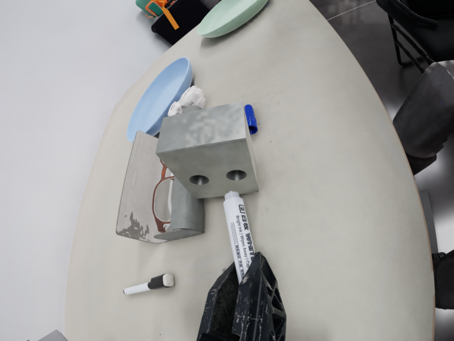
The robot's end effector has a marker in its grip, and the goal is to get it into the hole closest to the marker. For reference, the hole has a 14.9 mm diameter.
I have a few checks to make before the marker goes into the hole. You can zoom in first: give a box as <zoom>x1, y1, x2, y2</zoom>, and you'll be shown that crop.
<zoom>170, 140, 300, 270</zoom>
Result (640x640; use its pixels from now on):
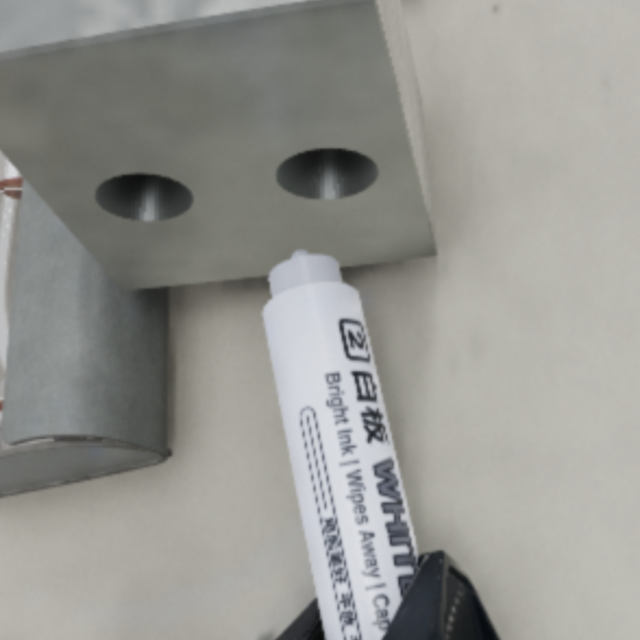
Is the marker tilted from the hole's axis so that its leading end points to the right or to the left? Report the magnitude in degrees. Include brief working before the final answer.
Leading end at (299, 250)
50 mm back along its center line: (374, 605)
If it were straight, that would be at (308, 613)
The difference has a component of 65.8 px to the right
At about 8.13 px/mm, that's 65.8 / 8.13 = 8.1 mm
Its back end leans asin(8.1 / 50) = 9° that way, so its leading end points to the left
Final answer: 9° left
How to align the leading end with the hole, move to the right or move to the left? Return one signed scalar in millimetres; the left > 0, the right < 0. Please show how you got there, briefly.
Leading end at (299, 250), hole at (327, 174)
Gap along the axis ≈ 11.5 mm
Pushed straight in, it lands at (297, 178)
Its miss has a component of 29.9 px to the left
Scale that way ≈ 6.91 px/mm
Offset = 29.9 / 6.91 = 4.3 mm
Final answer: -4.3
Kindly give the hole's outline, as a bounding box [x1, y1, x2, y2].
[275, 148, 378, 199]
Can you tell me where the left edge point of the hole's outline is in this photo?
(275, 176)
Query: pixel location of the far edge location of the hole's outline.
(327, 199)
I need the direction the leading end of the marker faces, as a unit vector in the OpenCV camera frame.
[-0.18, -0.84, 0.52]
